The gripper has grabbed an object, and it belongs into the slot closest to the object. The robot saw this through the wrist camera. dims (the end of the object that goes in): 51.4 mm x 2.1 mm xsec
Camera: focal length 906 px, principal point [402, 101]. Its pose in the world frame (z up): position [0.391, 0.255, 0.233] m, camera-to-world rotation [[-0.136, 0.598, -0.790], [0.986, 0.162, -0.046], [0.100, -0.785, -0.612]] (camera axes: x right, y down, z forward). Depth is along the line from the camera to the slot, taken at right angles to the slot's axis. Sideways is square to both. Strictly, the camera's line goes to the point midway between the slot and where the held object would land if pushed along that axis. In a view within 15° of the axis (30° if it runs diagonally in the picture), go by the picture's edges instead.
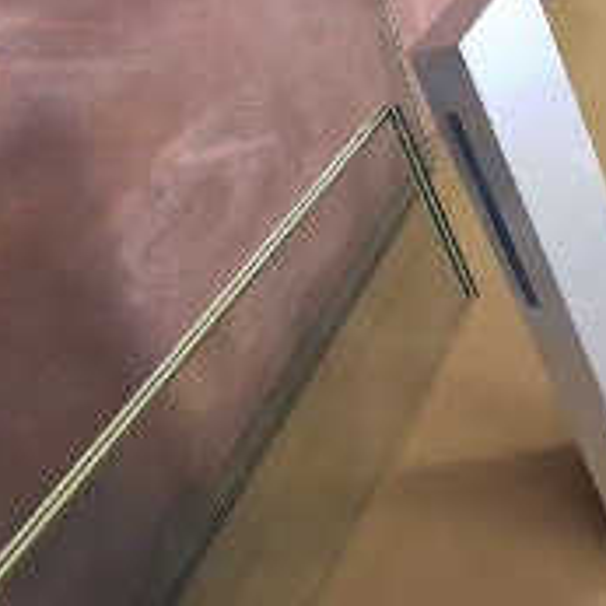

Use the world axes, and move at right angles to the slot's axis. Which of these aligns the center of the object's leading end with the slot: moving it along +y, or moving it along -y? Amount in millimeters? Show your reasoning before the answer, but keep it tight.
Move right ≈ 12.1 mm, along [0.28, 0.93, -0.24]
Move farther from the camera ≈ -1.7 mm, along [-0.07, -0.23, -0.97]
y: 12.1 × 0.93 + -1.7 × -0.23 = 11.6 mm
Answer: +y, 11.6 mm

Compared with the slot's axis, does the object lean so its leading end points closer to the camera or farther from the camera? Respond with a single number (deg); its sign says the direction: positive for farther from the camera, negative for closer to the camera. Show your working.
If it were straight, the object would be seen about 46° from end-on
It's seen about 45° from end-on
Its rear end leans 46 - 45 = 1° closer to the camera, so its leading end points farther from the camera
Answer: 1

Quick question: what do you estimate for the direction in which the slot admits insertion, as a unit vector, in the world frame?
[-0.96, 0.29, 0.00]

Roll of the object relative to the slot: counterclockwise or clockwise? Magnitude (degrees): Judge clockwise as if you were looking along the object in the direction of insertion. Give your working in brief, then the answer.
Across its leading end, its midline runs from [392, 101] to [477, 291]
Matched to the slot, that would run from [392, 101] to [477, 291]
So it's rolled about 0°
Answer: 0 degrees

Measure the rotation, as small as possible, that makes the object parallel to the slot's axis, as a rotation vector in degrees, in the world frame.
[0, 1, 0]

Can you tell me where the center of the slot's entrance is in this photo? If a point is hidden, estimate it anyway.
[494, 214]

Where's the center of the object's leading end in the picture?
[437, 200]

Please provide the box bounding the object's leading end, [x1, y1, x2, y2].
[388, 100, 481, 291]

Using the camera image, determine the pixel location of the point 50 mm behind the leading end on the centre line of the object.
[326, 373]

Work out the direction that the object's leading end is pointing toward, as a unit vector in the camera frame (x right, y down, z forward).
[0.41, -0.51, 0.75]

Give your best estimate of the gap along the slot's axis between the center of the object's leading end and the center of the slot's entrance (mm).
3.6 mm

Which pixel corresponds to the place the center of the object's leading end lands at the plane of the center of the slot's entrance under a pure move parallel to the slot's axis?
[443, 190]

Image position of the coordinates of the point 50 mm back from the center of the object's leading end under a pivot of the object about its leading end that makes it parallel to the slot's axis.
[325, 376]

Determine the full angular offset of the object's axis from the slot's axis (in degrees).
1 degree
